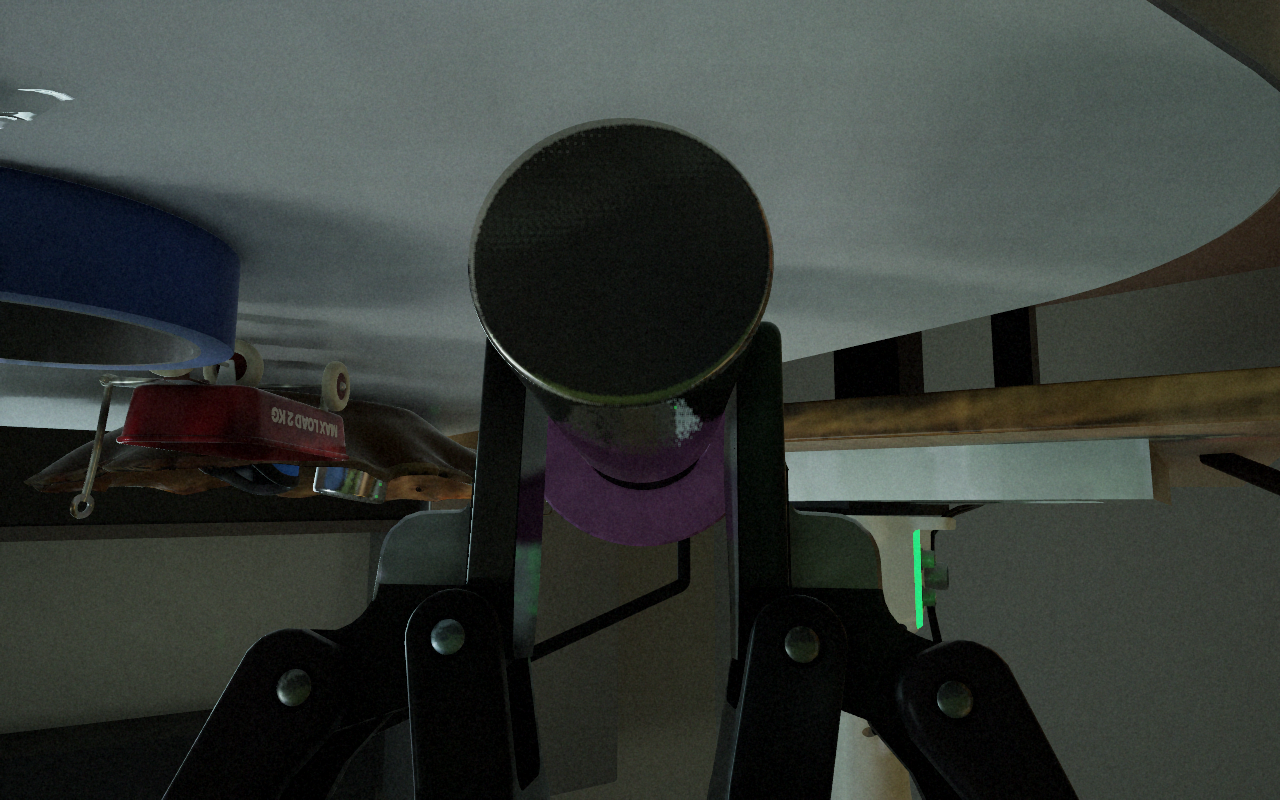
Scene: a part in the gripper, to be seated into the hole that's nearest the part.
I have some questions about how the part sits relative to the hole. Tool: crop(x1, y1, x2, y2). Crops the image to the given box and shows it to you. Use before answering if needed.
crop(410, 130, 840, 560)
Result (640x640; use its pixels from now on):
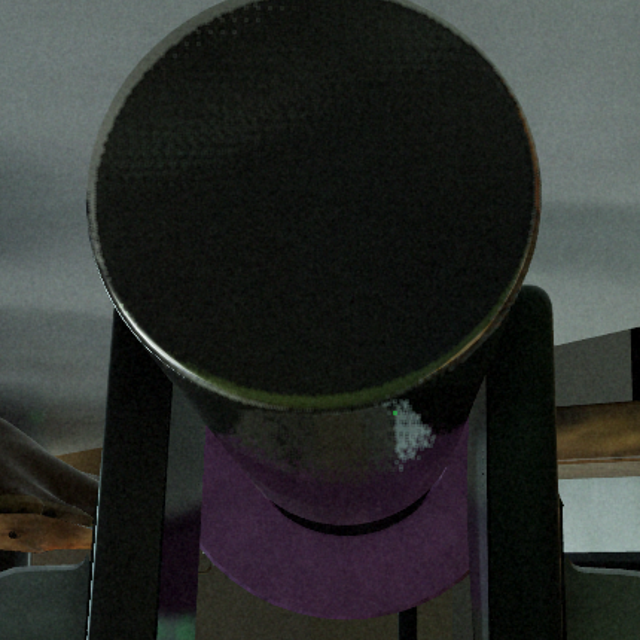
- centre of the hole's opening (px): [346, 429]
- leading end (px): [344, 407]
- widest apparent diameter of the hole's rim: 211 px
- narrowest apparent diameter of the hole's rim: 208 px
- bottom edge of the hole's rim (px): [346, 536]
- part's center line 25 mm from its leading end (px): [338, 367]
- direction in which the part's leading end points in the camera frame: [0.03, 0.19, 0.98]
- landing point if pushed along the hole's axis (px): [345, 433]

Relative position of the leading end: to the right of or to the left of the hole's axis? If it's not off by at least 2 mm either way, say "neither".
neither

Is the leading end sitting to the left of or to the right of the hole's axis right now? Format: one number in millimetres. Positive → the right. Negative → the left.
-0.2

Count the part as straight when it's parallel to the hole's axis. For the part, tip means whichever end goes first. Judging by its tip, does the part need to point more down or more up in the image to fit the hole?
up

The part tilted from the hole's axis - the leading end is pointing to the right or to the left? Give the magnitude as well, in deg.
1.2° right

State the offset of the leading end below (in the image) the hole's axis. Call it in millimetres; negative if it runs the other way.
+0.6
